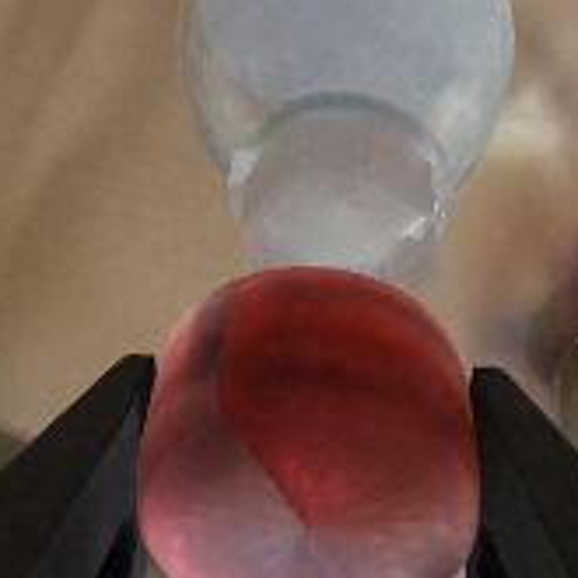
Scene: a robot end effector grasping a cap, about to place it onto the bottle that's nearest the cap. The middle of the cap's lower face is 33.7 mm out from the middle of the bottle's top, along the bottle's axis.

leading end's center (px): [312, 396]
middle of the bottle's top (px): [339, 253]
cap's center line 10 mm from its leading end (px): [310, 468]
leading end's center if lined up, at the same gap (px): [336, 440]
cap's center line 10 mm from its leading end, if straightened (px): [309, 469]
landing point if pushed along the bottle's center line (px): [320, 215]
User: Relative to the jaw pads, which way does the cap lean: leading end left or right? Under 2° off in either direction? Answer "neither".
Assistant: neither
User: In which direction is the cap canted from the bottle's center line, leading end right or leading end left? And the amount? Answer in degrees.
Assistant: 1° left
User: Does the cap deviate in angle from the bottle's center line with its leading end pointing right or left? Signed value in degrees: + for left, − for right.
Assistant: 1
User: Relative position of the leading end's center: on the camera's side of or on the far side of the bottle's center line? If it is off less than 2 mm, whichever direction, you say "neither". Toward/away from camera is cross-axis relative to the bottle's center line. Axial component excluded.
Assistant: camera's side
